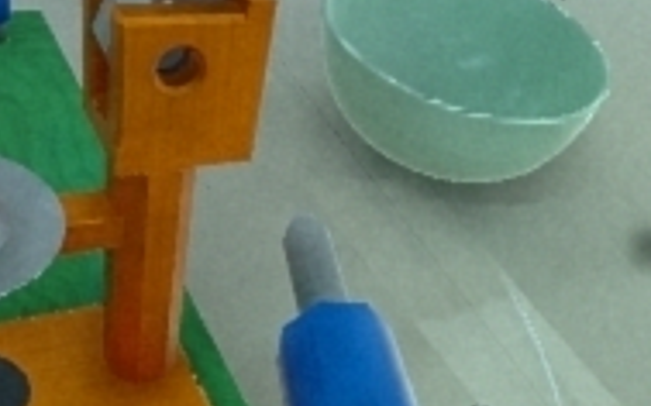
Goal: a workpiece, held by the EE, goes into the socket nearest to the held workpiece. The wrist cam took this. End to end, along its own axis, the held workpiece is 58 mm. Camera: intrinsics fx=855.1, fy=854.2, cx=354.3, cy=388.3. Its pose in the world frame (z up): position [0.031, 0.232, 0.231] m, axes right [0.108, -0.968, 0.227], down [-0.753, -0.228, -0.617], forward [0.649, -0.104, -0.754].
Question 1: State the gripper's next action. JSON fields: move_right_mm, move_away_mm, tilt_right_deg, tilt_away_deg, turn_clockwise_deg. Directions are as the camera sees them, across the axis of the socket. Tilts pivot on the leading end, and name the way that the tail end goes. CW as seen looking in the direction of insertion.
{"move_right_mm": -3.2, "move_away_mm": -2.4, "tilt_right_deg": 10, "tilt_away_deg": 19, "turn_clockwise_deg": 0}
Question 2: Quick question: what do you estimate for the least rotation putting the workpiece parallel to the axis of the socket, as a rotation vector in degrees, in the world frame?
[6, -9, 19]
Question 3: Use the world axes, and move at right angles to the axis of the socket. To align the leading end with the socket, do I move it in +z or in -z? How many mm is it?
+z, 0.2 mm
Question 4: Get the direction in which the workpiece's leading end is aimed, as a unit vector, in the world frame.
[0.95, 0.26, -0.17]
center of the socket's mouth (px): (179, 70)
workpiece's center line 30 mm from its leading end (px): (342, 379)
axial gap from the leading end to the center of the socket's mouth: 33.7 mm
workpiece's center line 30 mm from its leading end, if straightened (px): (415, 403)
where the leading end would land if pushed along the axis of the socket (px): (205, 69)
